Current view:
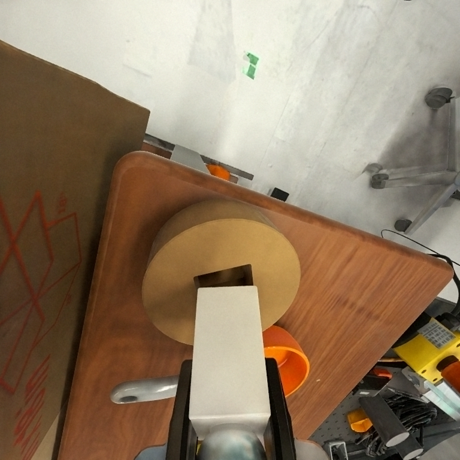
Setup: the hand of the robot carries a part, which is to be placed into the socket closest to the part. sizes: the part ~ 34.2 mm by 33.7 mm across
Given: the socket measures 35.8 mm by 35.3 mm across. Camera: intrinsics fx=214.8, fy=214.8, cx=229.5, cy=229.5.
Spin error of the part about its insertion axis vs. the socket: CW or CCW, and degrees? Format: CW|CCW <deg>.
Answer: CW 5
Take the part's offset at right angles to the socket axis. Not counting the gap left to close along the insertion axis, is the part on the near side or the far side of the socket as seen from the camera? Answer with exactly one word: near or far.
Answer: far
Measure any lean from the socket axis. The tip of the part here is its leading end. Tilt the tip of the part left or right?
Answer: Left
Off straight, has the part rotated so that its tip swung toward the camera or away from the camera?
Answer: Toward the camera
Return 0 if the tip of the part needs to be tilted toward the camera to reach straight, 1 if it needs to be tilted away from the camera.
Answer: 1
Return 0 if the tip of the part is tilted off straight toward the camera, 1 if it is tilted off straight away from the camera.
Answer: 0
